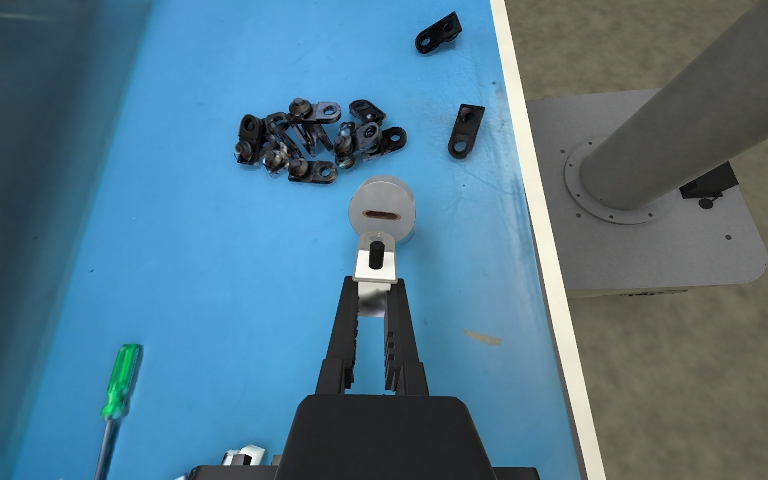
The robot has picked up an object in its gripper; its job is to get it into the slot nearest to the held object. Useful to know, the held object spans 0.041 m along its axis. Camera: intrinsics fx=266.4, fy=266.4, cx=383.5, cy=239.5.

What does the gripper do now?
Swing the object's tail end 5° left, pivoting on its leading end. Then push it straight in.
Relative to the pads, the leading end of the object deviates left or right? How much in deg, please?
right, 1°
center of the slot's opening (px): [381, 215]
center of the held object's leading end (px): [377, 231]
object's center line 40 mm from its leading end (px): [374, 280]
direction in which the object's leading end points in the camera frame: [0.00, -0.49, 0.87]
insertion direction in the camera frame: [0.08, -0.45, 0.89]
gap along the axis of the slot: 23.1 mm
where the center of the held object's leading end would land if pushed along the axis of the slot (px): [381, 214]
